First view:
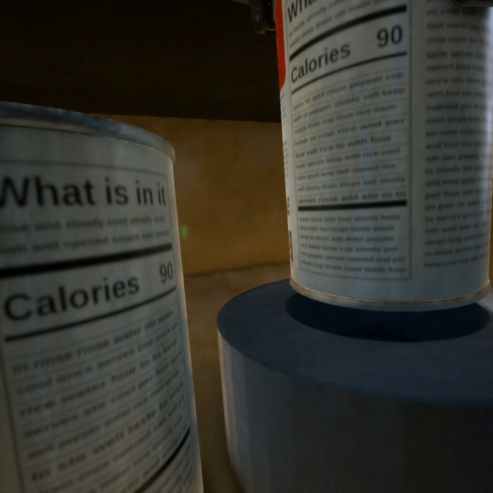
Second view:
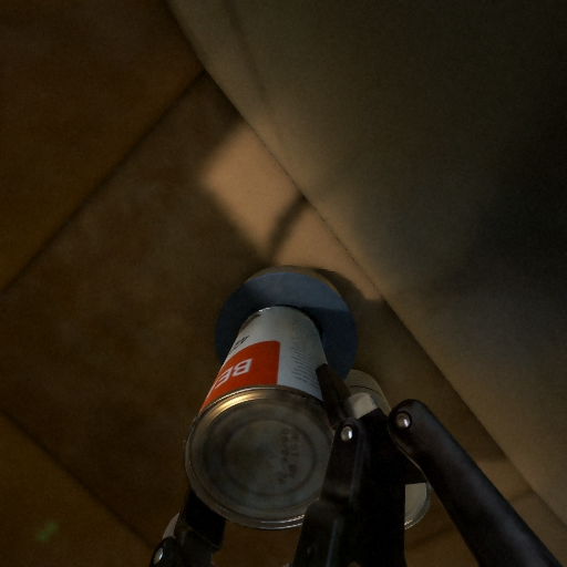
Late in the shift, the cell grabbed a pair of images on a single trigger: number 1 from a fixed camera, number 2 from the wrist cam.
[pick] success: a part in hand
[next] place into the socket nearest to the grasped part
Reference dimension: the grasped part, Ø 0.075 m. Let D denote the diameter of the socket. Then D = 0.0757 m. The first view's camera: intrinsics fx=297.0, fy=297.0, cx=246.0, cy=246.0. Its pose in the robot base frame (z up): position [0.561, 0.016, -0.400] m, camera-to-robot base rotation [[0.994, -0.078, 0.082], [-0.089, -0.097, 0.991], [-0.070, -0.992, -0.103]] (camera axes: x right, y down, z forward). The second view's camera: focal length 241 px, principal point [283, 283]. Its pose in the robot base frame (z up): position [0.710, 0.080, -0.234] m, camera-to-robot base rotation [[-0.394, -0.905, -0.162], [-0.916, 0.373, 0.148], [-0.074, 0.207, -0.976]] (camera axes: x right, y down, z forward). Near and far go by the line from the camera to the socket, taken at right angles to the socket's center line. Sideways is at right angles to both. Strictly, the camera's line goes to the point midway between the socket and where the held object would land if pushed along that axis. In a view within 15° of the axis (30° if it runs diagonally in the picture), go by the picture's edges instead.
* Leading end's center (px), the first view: [377, 279]
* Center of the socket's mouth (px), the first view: [374, 303]
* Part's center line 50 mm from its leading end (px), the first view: [375, 159]
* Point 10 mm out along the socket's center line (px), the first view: [373, 280]
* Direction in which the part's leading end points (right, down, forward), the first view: [0.08, 0.99, 0.15]
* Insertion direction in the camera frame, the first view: [0.07, 0.99, 0.10]
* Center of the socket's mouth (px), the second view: [284, 343]
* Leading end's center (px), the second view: [279, 346]
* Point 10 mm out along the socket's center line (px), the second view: [283, 348]
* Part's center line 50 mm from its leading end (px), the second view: [275, 379]
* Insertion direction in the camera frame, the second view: [0.07, -0.21, 0.98]
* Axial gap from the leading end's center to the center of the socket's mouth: 1.0 cm
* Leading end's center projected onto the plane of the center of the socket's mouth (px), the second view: [279, 341]
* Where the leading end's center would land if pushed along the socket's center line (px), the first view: [378, 300]
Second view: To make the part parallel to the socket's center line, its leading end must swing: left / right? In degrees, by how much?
Right, 3 deg
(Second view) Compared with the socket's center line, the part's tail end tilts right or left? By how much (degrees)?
Right, 3 deg
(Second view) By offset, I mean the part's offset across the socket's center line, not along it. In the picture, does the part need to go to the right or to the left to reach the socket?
It needs to go to the right.
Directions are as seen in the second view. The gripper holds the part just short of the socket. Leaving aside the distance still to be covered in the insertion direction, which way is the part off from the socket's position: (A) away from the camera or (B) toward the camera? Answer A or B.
B
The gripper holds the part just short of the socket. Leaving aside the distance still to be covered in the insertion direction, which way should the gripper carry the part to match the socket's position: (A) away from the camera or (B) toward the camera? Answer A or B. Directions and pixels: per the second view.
A
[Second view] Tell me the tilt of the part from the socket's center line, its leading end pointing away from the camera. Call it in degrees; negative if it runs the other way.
+1
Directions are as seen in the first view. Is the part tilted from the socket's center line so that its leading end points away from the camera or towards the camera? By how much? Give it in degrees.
Away, 3 deg
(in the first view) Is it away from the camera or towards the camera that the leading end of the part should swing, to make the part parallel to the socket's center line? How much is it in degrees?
Towards, 3 deg
